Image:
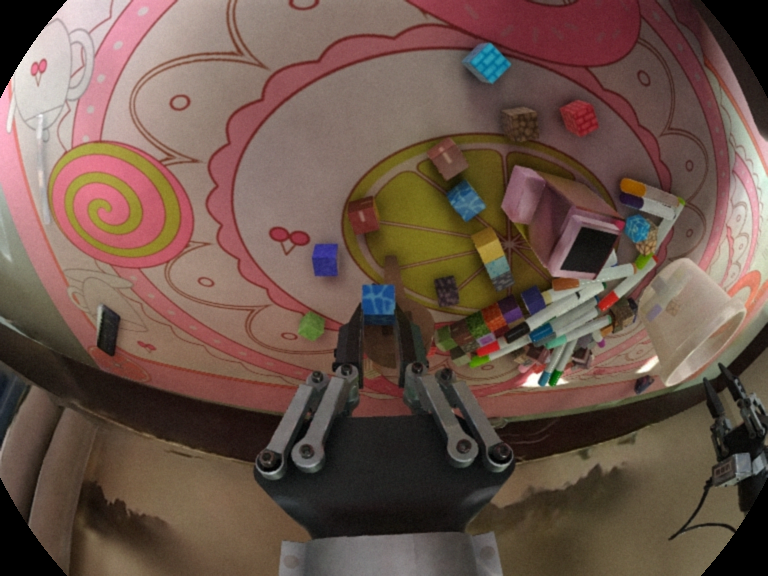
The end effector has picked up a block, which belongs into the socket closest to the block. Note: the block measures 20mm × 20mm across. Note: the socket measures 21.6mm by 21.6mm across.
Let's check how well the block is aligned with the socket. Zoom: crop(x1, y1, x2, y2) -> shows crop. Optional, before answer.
crop(310, 240, 450, 380)
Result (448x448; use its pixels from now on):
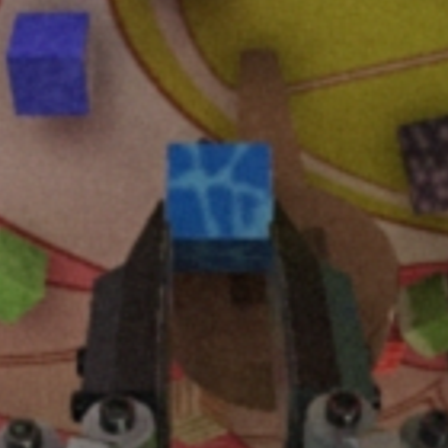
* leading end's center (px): x=217, y=227
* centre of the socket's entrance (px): x=279, y=265
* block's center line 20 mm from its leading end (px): x=219, y=189
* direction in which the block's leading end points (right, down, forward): [-0.04, 0.43, 0.90]
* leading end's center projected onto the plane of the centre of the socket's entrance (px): x=216, y=258
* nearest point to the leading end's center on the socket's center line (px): x=282, y=235
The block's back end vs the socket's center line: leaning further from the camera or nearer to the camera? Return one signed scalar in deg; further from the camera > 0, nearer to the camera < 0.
-21.4
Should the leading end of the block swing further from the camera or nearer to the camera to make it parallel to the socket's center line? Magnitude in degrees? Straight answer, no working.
nearer, 21.4°
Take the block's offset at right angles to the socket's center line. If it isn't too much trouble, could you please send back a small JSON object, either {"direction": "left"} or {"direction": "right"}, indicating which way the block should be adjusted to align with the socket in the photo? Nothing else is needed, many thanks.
{"direction": "right"}
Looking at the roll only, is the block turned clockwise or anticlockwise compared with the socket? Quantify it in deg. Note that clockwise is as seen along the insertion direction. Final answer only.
clockwise, 1.1°
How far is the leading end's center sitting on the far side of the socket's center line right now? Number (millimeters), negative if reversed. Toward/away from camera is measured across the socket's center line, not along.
1.1
